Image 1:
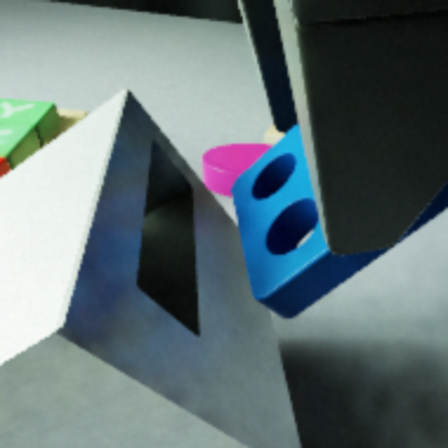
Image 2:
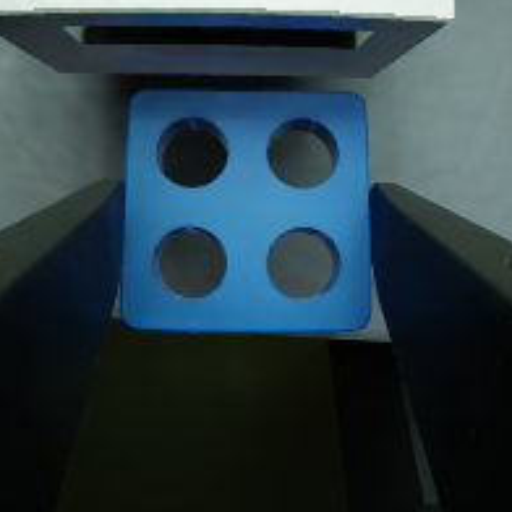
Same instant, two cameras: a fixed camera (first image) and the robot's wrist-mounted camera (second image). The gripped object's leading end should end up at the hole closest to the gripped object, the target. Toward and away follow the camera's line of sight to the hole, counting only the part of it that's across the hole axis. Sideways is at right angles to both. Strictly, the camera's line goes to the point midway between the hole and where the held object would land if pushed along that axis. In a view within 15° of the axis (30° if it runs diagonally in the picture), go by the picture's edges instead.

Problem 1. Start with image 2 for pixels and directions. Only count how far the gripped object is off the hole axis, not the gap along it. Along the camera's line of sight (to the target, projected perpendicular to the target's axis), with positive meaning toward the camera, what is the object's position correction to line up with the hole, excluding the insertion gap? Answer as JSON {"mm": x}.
{"mm": 17.3}
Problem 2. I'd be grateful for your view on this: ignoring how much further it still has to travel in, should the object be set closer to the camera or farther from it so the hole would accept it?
closer
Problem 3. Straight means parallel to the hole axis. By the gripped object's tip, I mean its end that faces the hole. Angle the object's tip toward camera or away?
toward
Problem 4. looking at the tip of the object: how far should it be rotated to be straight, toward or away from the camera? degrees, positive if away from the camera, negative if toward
-10°
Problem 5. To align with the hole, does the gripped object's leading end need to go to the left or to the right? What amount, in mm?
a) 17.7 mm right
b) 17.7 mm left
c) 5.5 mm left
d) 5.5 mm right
c
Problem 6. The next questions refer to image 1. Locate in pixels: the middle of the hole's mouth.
(172, 221)
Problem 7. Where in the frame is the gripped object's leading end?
(252, 246)
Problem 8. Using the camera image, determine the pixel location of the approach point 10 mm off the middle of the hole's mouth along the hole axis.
(216, 194)
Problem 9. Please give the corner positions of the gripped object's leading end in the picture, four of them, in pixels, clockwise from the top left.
(228, 185), (252, 207), (282, 324), (252, 303)
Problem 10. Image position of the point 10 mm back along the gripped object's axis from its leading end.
(286, 217)
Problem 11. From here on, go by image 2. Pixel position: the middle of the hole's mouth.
(217, 36)
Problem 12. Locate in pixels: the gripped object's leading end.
(247, 96)
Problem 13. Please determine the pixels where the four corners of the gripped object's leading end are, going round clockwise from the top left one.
(132, 88), (363, 90), (354, 104), (139, 101)
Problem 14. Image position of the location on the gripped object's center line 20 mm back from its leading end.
(247, 199)
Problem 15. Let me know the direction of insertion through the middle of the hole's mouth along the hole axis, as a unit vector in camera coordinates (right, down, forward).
[0.02, -1.00, 0.07]
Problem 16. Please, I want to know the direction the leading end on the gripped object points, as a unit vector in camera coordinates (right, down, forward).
[0.01, -0.97, 0.24]
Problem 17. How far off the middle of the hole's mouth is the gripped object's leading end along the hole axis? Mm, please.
7.6 mm
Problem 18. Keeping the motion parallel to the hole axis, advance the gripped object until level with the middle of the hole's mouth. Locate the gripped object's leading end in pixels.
(248, 57)
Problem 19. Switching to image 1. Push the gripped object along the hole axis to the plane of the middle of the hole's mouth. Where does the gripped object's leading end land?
(223, 262)
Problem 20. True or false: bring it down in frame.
False
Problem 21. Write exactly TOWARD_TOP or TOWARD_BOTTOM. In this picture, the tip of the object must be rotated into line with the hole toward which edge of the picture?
TOWARD_TOP
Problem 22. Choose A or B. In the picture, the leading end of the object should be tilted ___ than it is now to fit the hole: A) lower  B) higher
B
